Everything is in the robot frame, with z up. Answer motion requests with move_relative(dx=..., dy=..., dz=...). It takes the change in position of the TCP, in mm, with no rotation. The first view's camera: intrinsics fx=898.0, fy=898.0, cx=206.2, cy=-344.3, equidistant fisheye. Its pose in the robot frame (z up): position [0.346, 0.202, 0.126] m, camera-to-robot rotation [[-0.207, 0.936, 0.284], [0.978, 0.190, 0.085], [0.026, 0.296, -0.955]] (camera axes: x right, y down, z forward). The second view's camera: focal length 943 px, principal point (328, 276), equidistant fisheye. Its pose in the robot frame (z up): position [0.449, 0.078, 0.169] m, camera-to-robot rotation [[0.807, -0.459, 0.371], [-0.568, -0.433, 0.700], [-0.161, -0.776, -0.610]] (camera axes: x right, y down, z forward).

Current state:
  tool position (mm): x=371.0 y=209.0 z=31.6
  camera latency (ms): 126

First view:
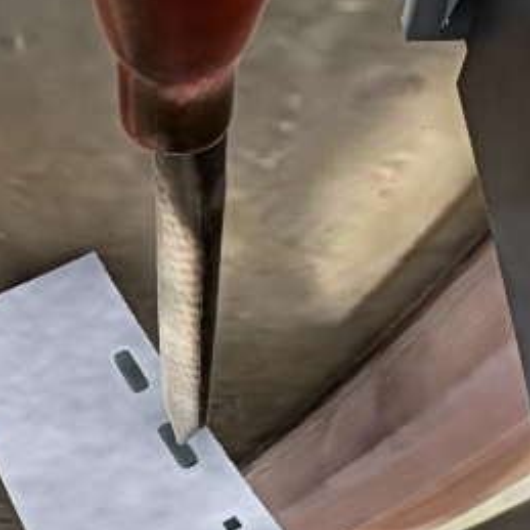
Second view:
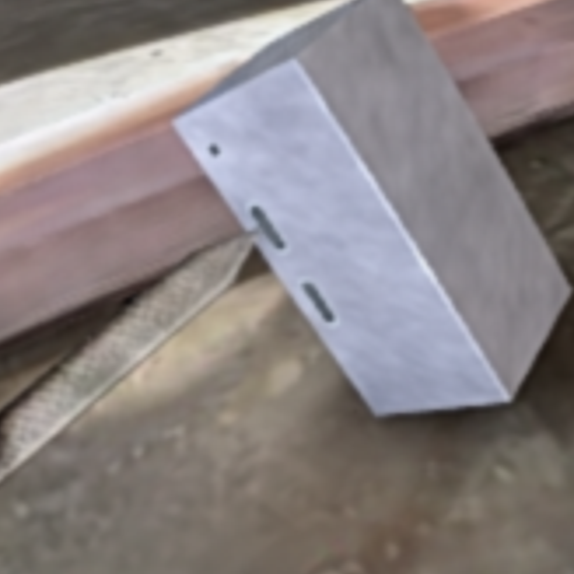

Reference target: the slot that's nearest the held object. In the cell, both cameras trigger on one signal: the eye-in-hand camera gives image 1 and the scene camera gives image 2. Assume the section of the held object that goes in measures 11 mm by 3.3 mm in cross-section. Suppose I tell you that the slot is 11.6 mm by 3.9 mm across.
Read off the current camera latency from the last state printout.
126 ms
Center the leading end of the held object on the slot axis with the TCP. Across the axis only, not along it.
move_relative(dx=0.6, dy=-1.4, dz=0.0)
